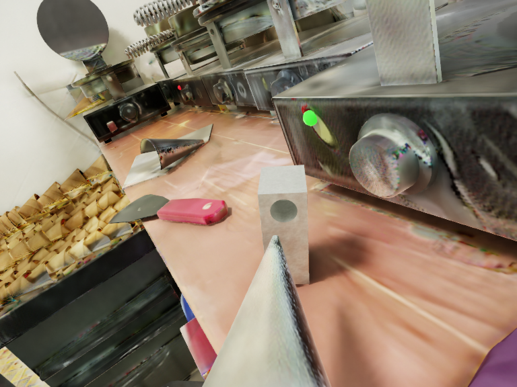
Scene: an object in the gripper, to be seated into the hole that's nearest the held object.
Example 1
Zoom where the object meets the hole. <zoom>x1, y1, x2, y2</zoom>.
<zoom>200, 150, 350, 300</zoom>
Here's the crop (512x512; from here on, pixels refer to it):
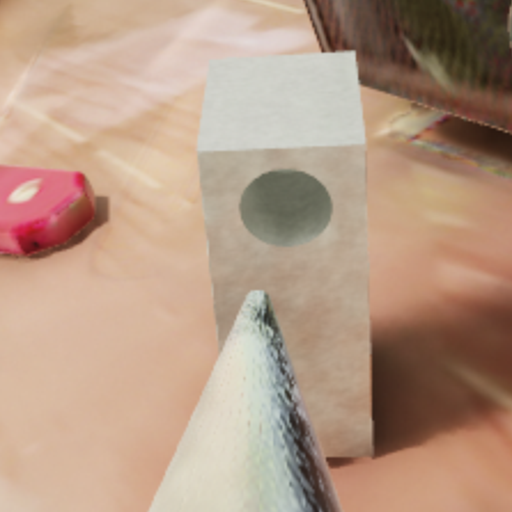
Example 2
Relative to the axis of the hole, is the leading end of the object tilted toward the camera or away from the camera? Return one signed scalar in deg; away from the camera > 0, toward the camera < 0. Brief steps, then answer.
If it were straight, the object would be seen about 37° from end-on
It's seen about 36° from end-on
Its back end leans 37 - 36 = 1° toward the camera, so its leading end points away from the camera
Final answer: 1
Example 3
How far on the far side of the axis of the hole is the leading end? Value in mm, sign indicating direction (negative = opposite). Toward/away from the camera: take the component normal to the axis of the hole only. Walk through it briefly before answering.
Leading end at (258, 293), hole at (285, 208)
Gap along the axis ≈ 19.0 mm
Pushed straight in, it lands at (261, 228)
Its miss has a component of 20.2 px away from the camera
Scale that way ≈ 4.73 px/mm
Offset = 20.2 / 4.73 = 4.3 mm
Final answer: 4.3
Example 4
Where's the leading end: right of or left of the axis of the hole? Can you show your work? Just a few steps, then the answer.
Leading end at (258, 293), hole at (285, 208)
Gap along the axis ≈ 19.0 mm
Pushed straight in, it lands at (261, 228)
Its miss has a component of 24.2 px left
Scale that way ≈ 5.69 px/mm
Offset = 24.2 / 5.69 = 4.3 mm
Final answer: left
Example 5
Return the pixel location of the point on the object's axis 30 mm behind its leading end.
(252, 420)
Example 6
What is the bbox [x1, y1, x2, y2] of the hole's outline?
[239, 169, 332, 246]
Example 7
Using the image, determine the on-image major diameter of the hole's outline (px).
93 px
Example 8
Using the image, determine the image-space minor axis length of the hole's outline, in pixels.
77 px
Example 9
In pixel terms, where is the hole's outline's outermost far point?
(284, 246)
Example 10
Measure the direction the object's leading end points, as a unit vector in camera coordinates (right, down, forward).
[0.07, -0.48, 0.88]
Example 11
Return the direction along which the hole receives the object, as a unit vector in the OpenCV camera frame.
[0.07, -0.49, 0.87]
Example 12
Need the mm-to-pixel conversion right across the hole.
5.7
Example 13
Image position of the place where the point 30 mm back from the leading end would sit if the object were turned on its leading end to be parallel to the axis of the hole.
(253, 423)
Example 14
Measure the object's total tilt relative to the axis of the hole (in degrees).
1°
